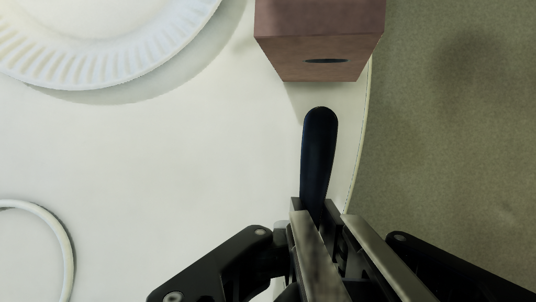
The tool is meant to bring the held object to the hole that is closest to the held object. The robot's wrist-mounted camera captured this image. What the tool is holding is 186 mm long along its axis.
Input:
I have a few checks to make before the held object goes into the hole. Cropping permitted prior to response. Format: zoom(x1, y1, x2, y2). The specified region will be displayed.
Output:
zoom(220, 40, 420, 240)
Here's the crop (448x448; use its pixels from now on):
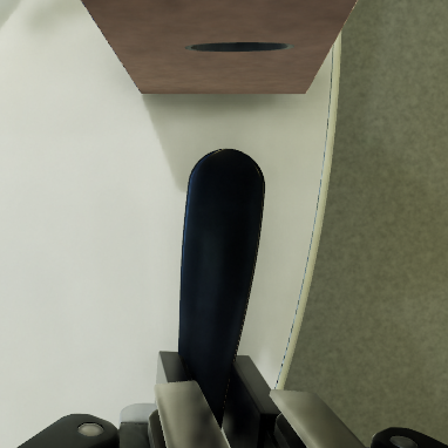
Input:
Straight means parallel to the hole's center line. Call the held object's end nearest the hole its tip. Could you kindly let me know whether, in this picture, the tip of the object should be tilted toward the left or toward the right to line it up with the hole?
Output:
The tip should be tilted toward the left.
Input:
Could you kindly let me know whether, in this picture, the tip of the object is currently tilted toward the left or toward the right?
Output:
The tip is tilted toward the right.
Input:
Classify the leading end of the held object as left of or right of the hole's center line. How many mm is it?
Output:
left, 0.8 mm
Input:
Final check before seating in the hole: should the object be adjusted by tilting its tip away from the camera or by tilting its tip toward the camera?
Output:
It should be adjusted by tilting its tip 9° away from the camera.
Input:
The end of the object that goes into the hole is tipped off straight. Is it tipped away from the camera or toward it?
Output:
toward
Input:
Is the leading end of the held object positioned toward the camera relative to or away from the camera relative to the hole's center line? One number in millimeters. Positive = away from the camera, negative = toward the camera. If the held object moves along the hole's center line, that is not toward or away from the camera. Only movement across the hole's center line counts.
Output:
+10.6
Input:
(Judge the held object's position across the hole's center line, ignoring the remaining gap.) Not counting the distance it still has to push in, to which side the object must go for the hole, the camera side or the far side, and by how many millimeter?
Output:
To the camera side, 10.6 mm.
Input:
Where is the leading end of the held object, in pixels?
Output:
x=229, y=148
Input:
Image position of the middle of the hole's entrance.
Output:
x=238, y=47
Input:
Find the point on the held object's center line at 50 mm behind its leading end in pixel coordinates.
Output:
x=210, y=331
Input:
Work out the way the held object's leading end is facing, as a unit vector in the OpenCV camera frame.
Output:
[0.06, -0.98, -0.21]
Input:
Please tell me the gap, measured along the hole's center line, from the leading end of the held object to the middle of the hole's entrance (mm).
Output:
22.6 mm
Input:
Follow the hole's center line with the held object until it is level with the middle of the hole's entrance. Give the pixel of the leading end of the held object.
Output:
x=234, y=60
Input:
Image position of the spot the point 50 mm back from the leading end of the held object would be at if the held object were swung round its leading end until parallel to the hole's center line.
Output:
x=218, y=340
